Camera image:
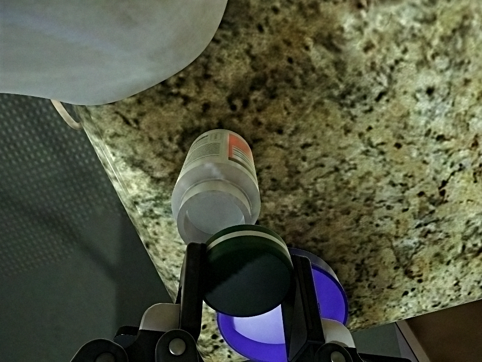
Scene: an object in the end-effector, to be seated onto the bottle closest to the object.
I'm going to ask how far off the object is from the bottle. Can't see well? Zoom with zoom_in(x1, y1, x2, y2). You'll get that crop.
zoom_in(160, 130, 380, 350)
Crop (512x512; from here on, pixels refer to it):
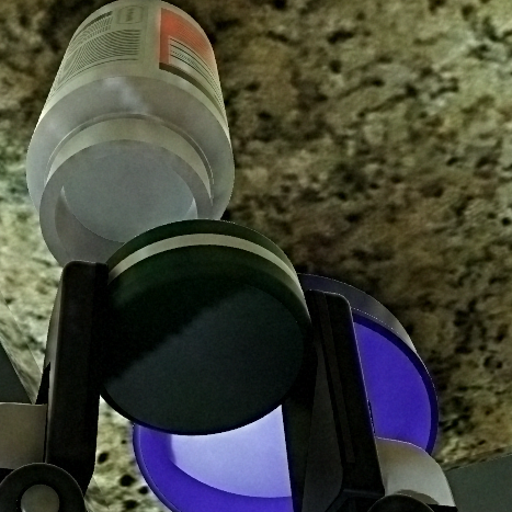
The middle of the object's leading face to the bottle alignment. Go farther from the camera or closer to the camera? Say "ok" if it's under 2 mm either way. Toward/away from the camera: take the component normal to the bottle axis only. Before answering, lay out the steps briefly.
Leading end at (195, 305), bottle at (126, 219)
Gap along the axis ≈ 27.5 mm
Pushed straight on, it lands at (191, 231)
Its miss has a component of 11.2 px farther from the camera
Scale that way ≈ 4.03 px/mm
Offset = 11.2 / 4.03 = 2.8 mm
=> closer
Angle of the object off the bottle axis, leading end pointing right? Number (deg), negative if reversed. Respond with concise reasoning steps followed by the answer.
Leading end at (195, 305)
10 mm back along its center line: (200, 343)
If it were straight, that would be at (197, 338)
The difference has a component of 3.2 px right
At about 5.69 px/mm, that's 3.2 / 5.69 = 0.6 mm
Its back end leans asin(0.6 / 10) = 3° that way, so its leading end points left
=> -3
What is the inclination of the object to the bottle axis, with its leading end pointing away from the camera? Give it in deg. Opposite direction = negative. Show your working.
If it were straight, the object would be seen about 35° from end-on
It's seen about 41° from end-on
Its back end leans 41 - 35 = 6° farther from the camera, so its leading end points closer to the camera
=> -6
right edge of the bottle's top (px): (213, 220)
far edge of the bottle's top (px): (126, 292)
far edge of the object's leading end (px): (190, 382)
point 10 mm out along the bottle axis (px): (123, 242)
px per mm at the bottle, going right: 4.6
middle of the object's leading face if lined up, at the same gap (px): (119, 291)
